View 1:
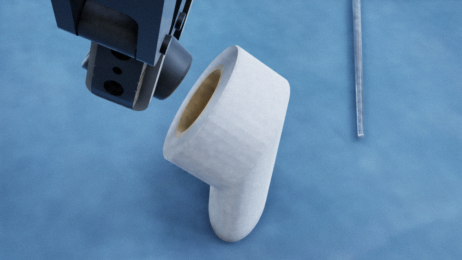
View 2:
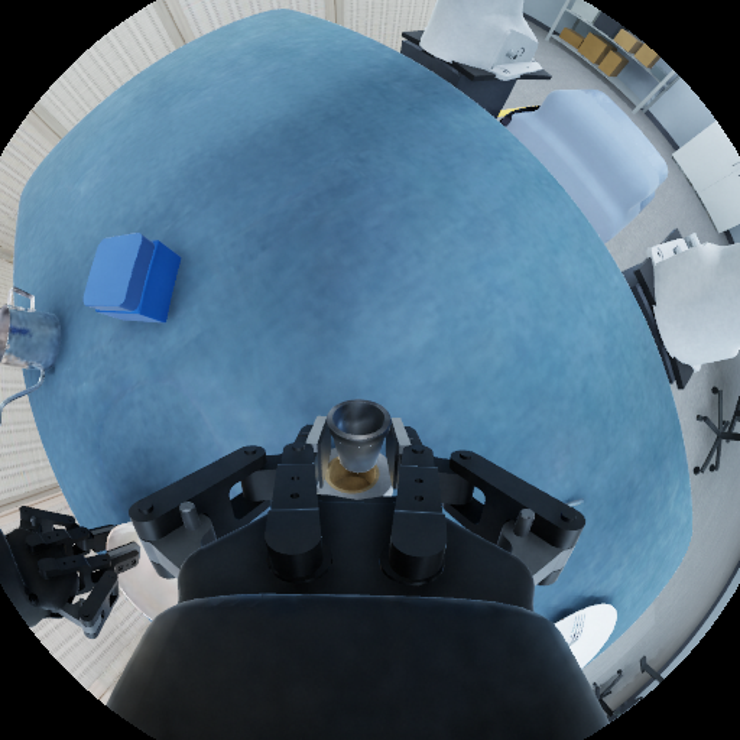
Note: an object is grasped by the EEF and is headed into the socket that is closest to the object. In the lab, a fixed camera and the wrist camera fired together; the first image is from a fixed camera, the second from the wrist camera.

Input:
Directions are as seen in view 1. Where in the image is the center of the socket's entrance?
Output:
x=198, y=100

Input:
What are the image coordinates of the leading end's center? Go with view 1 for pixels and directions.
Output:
x=177, y=78

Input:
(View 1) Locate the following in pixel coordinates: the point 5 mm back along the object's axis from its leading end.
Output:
x=166, y=71

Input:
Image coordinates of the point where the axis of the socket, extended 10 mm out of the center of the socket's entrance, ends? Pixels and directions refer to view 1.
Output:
x=176, y=86

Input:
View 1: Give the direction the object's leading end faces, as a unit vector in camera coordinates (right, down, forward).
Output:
[0.78, 0.53, 0.33]

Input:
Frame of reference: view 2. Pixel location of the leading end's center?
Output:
x=358, y=460

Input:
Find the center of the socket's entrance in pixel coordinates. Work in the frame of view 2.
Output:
x=351, y=472

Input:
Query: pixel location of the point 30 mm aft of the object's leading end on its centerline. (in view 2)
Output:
x=358, y=419

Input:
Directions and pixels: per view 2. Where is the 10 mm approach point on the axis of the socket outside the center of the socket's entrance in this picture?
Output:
x=351, y=460

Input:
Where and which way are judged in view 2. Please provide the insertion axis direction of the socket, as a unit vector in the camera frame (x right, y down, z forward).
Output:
[-0.04, 0.89, 0.45]

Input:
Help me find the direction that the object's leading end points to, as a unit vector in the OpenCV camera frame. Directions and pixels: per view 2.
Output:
[-0.03, 0.87, 0.50]

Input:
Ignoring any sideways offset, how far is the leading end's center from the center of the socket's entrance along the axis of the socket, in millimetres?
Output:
11 mm

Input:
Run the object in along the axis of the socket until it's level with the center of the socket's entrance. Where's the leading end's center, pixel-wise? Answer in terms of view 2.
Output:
x=358, y=472

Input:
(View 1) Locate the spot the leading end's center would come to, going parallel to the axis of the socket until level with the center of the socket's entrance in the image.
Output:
x=201, y=94

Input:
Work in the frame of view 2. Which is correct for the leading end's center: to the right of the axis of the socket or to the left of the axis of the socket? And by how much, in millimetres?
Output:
Right, 4 mm

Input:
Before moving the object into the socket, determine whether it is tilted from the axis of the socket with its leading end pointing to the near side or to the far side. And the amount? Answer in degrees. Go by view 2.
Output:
Far side, 2.9°
